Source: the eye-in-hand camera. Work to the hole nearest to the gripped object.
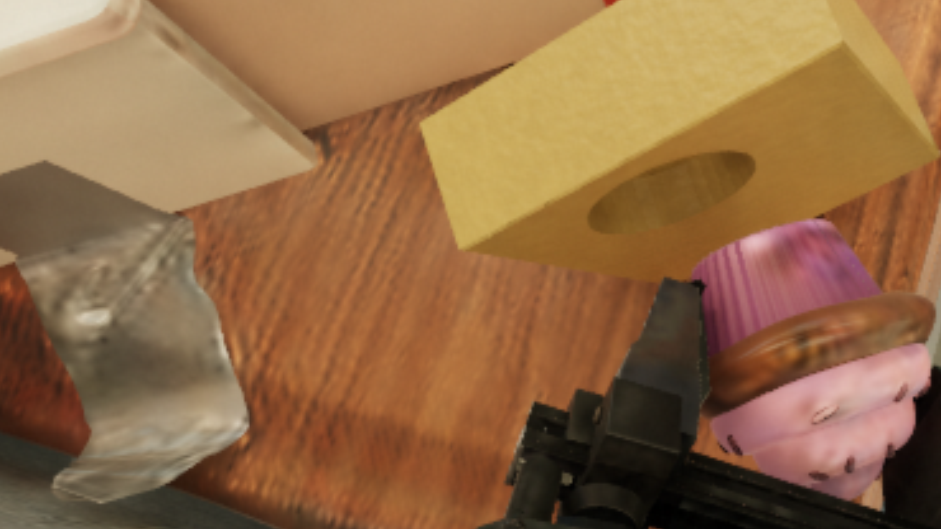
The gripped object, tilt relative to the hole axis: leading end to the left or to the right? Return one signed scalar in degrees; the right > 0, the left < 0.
1
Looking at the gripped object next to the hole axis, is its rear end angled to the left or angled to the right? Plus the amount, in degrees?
Left, 1°
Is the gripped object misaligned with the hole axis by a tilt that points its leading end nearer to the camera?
Yes
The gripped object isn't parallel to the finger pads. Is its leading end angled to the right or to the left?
Left
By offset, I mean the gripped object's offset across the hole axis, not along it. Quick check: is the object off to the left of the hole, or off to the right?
It's off to the right.
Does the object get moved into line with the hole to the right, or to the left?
left
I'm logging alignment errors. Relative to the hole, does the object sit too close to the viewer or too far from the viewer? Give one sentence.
It sits too close to the viewer.
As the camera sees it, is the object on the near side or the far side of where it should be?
the near side
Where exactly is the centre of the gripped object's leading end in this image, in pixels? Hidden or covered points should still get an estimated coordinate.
(760, 247)
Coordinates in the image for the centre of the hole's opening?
(672, 195)
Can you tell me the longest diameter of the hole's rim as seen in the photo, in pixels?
178 px
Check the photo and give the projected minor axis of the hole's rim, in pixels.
59 px
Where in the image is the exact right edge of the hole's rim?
(756, 163)
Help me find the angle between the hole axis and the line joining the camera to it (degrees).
71°
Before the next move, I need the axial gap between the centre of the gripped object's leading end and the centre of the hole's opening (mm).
21.8 mm
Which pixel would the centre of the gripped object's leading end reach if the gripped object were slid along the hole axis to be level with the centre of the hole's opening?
(724, 152)
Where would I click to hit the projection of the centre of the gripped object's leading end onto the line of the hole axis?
(706, 284)
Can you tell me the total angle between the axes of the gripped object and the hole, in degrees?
3°
